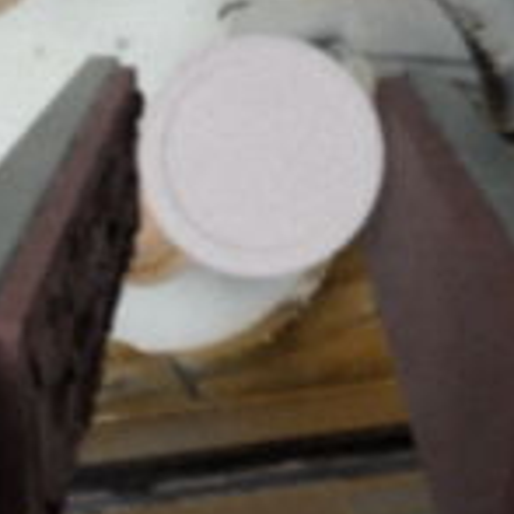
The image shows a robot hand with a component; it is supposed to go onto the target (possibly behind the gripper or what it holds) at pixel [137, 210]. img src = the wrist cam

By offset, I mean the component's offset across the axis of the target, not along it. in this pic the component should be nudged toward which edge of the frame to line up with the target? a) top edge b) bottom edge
b
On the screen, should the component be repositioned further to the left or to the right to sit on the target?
It should be repositioned further to the left.
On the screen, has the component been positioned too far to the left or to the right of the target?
It has been positioned too far to the right.
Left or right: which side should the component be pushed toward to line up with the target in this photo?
left
